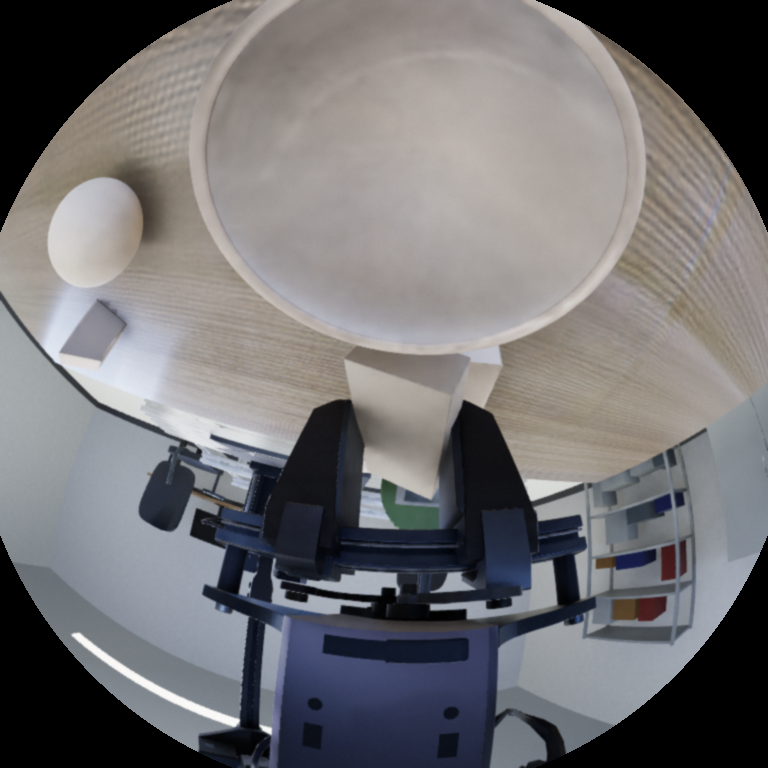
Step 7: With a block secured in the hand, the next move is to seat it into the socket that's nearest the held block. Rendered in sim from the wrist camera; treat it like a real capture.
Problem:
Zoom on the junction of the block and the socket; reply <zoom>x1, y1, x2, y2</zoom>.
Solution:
<zoom>250, 330, 470, 550</zoom>
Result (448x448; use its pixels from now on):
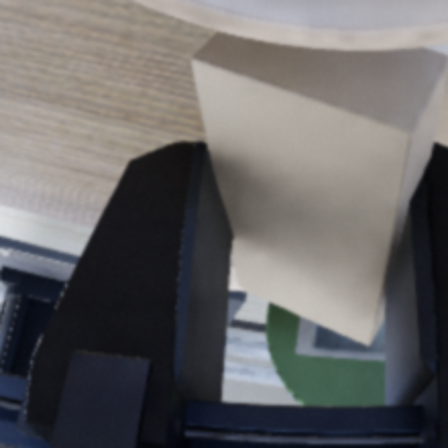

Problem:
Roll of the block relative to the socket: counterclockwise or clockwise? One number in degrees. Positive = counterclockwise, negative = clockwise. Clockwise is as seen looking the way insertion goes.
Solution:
-21

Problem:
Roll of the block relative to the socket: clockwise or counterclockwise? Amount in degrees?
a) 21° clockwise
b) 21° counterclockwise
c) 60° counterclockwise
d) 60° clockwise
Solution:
a

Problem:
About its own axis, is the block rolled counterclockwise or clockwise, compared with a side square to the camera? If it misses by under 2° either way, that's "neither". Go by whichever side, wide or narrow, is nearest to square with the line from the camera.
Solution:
Clockwise

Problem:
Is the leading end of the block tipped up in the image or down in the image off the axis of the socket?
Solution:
Down

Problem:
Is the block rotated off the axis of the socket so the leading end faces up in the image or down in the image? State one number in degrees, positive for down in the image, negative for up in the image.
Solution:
12

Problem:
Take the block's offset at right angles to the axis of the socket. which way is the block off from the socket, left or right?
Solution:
left

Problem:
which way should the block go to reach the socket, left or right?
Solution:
right

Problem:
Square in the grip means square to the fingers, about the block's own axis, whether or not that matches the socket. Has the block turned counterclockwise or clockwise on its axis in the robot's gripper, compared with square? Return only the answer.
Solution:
Clockwise
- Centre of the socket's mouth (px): (373, 322)
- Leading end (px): (319, 288)
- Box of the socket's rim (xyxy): [310, 288, 433, 355]
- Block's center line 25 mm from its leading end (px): (319, 218)
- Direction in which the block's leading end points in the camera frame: [0.06, 0.71, 0.70]
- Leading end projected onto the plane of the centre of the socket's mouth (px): (321, 325)
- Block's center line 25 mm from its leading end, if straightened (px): (317, 245)
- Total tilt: 12°
